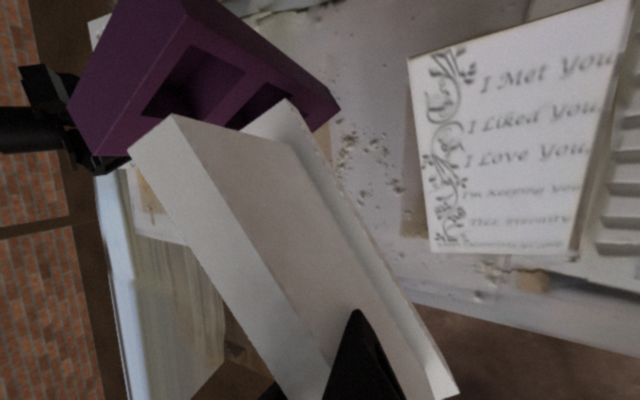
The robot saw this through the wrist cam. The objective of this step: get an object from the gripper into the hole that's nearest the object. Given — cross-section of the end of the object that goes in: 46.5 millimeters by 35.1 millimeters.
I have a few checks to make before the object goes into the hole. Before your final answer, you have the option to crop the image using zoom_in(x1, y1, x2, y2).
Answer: zoom_in(100, 30, 380, 310)
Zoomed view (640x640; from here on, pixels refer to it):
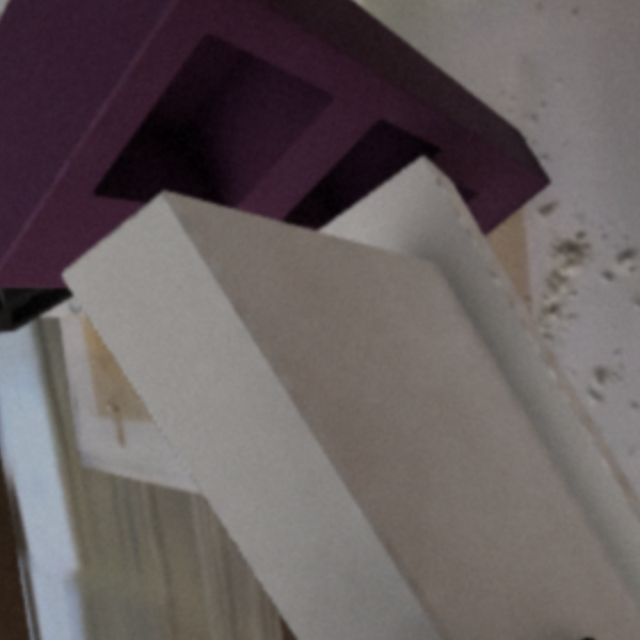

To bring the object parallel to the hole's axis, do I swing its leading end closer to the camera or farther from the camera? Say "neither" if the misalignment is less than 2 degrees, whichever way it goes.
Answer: Farther

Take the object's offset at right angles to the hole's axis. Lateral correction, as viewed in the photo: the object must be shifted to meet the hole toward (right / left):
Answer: Left

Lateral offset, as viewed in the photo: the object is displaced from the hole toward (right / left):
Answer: Right

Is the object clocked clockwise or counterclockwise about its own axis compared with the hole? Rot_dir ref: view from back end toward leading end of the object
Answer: Clockwise
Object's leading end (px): (383,206)
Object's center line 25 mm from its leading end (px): (421,268)
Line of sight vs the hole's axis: 62 degrees
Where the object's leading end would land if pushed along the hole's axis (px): (369,182)
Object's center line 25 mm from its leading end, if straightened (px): (420,266)
